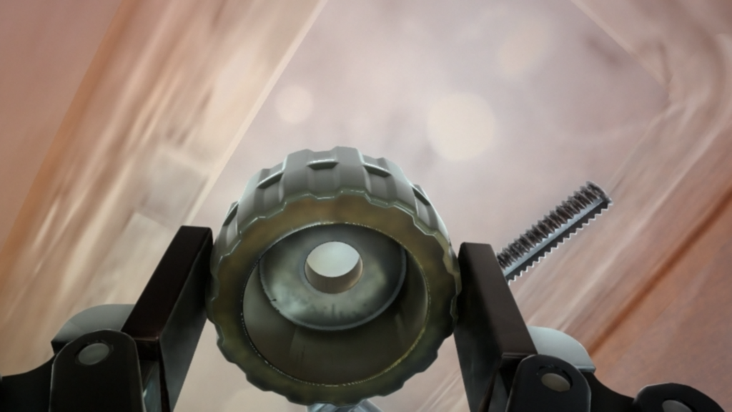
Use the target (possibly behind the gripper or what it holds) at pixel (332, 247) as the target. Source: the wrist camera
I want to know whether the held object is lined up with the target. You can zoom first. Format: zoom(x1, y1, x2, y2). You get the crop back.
zoom(250, 90, 550, 390)
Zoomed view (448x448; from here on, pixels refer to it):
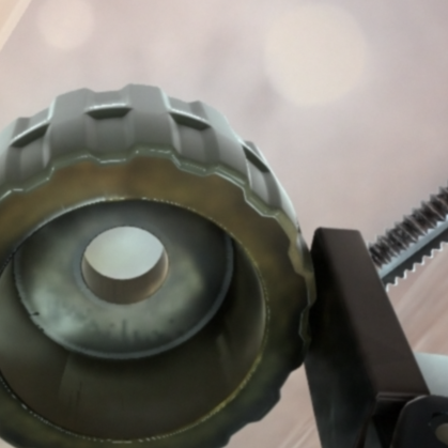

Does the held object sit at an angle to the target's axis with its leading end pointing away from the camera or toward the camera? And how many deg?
away, 3°

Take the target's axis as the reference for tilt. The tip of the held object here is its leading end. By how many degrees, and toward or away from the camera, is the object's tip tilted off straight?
3 degrees, away from the camera.

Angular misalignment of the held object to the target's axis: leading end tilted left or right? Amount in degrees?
left, 1°

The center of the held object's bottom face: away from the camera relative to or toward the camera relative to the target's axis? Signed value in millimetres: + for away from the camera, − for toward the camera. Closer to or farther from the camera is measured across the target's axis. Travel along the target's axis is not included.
-0.5

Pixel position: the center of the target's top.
(123, 235)

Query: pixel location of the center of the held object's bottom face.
(123, 241)

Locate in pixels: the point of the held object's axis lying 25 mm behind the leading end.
(128, 311)

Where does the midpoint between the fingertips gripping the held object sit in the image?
(133, 249)

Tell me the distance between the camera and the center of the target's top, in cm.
14.2 cm

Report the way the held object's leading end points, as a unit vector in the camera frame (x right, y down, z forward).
[-0.10, -0.35, 0.93]

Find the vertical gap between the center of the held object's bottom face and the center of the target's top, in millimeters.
3.0 mm

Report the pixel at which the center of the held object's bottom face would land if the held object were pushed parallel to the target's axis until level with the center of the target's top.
(122, 233)

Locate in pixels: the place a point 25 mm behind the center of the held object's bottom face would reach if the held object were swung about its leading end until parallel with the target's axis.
(125, 318)

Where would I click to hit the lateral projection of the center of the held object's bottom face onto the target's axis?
(123, 243)
